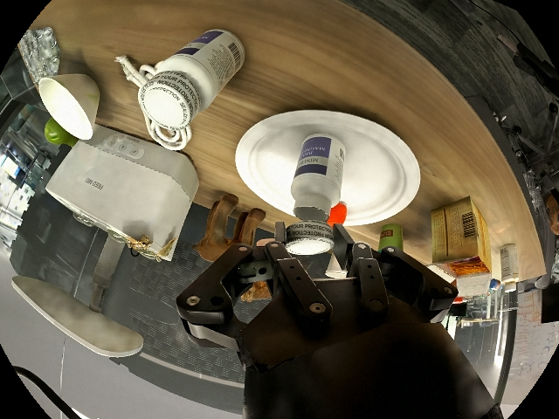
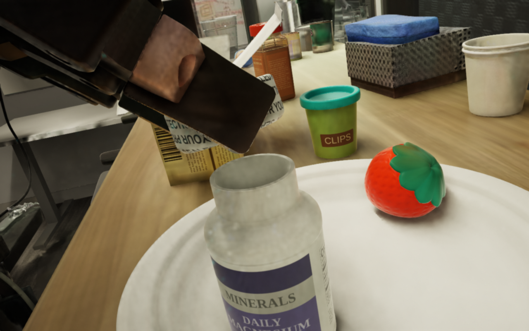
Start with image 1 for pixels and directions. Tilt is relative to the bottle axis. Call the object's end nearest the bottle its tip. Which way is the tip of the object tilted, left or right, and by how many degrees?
Left, 15 degrees
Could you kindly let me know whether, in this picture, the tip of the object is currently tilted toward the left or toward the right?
The tip is tilted toward the left.
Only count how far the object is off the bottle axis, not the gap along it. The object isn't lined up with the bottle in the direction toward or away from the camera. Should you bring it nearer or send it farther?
Farther
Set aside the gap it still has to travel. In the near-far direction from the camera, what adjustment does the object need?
Move it farther from the camera.
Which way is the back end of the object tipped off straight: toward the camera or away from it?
The back end is tipped toward the camera.
